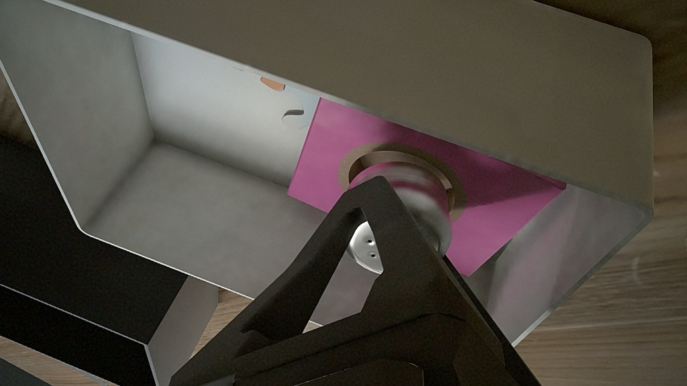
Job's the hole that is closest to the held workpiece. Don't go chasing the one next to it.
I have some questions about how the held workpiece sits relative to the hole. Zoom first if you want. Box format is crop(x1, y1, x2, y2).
crop(290, 90, 470, 270)
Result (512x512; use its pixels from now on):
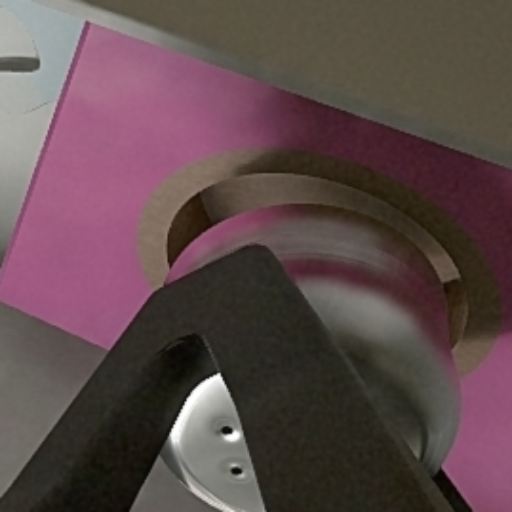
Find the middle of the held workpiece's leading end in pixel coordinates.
(301, 318)
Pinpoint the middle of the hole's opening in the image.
(313, 284)
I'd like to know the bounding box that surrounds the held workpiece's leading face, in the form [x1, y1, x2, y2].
[159, 202, 447, 421]
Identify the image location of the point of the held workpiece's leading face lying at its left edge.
(161, 288)
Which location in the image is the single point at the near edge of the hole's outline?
(347, 185)
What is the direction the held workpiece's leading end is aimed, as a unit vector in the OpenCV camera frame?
[0.08, -0.64, 0.77]
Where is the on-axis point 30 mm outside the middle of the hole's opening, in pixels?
(241, 488)
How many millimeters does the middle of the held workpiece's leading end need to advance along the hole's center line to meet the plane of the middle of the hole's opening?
6.7 mm
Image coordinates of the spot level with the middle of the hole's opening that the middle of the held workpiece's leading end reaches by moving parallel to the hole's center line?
(316, 275)
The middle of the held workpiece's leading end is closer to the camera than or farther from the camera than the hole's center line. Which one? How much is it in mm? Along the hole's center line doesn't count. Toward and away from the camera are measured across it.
closer, 1.9 mm
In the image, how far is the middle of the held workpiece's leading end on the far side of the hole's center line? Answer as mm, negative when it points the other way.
-1.9
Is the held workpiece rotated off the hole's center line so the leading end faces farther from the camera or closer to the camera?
farther
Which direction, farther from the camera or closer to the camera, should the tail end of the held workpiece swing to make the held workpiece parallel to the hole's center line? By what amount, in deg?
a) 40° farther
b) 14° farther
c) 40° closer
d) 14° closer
b
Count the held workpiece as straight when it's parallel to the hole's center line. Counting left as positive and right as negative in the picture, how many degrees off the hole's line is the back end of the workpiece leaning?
-12°
